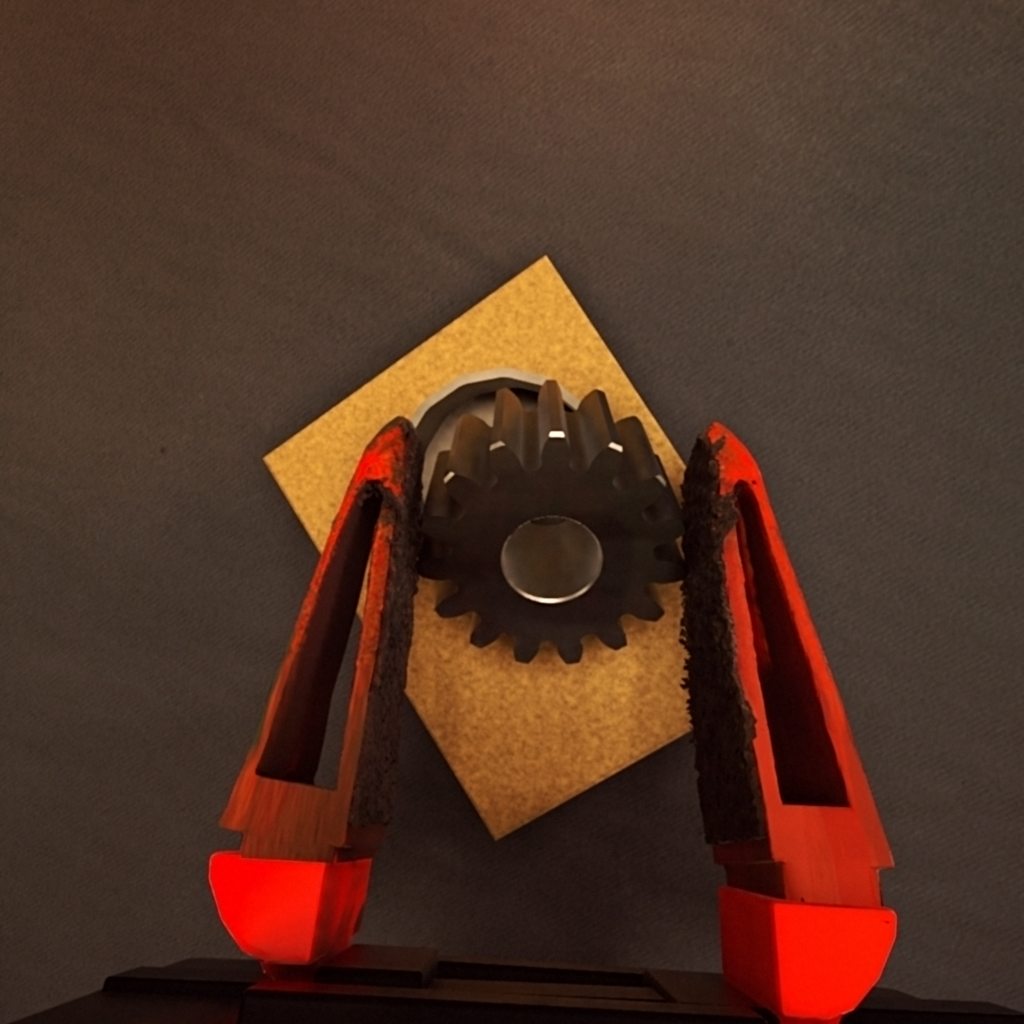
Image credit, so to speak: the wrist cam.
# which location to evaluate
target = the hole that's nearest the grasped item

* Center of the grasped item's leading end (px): (547, 489)
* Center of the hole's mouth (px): (499, 482)
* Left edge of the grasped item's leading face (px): (434, 496)
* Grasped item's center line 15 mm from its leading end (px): (549, 528)
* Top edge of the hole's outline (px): (499, 376)
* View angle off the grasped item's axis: 26°
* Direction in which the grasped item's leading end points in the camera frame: [0.02, -0.47, 0.88]
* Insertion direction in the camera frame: [0.18, -0.02, 0.98]
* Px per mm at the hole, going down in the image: 4.8
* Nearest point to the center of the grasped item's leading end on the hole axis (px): (485, 481)
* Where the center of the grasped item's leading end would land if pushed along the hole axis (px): (555, 489)
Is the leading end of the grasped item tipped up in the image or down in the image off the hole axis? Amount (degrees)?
27° up
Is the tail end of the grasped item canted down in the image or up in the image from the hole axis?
Down
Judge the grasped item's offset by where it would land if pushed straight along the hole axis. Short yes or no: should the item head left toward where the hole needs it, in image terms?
Yes
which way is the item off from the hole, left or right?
right
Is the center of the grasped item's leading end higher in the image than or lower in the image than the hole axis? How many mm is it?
1.6 mm lower
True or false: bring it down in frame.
False
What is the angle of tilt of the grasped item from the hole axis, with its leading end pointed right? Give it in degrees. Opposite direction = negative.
-8
